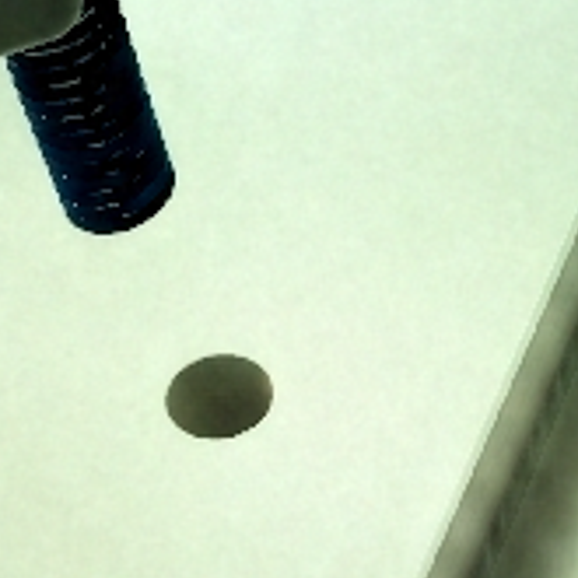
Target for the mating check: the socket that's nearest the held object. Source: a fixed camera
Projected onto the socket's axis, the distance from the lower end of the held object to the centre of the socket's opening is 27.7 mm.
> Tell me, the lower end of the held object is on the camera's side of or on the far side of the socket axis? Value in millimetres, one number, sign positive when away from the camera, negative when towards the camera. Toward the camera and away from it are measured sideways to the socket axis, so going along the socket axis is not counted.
-3.5
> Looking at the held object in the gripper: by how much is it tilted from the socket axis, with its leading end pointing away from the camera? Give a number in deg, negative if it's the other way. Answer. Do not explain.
-3
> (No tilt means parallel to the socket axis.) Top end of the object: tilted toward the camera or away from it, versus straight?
Away
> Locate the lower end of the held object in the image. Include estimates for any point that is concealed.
(121, 196)
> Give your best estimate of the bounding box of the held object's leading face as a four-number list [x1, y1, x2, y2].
[64, 156, 177, 237]
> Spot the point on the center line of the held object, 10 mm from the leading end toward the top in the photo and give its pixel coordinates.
(82, 83)
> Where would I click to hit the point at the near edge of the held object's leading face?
(128, 235)
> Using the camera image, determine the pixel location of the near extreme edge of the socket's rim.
(228, 436)
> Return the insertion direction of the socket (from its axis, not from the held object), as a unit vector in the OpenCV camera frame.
[0.12, 0.55, 0.83]
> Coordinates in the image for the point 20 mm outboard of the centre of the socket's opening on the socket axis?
(185, 227)
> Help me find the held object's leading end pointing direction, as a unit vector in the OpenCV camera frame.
[0.20, 0.58, 0.79]
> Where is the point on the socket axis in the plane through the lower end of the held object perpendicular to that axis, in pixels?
(170, 150)
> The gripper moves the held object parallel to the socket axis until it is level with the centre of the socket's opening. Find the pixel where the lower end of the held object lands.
(178, 437)
